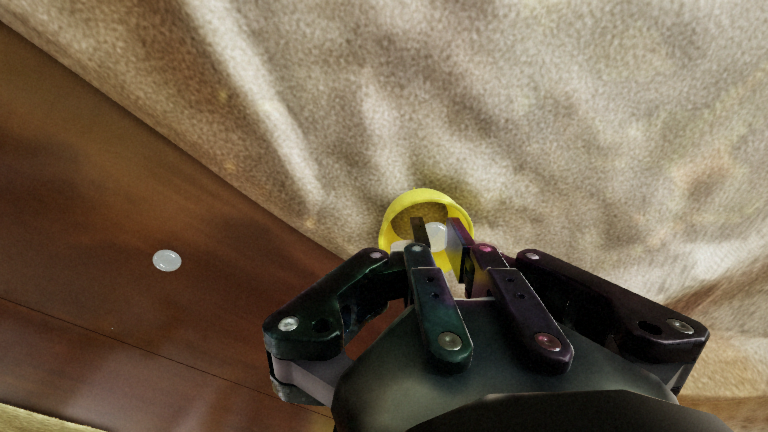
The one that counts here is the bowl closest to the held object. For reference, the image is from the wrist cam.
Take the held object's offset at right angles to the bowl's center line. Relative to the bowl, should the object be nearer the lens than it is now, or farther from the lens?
Farther
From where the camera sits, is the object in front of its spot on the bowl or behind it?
in front
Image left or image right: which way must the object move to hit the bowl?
Image left
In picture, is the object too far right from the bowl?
Yes
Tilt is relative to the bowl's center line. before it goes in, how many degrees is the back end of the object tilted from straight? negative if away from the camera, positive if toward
+8°
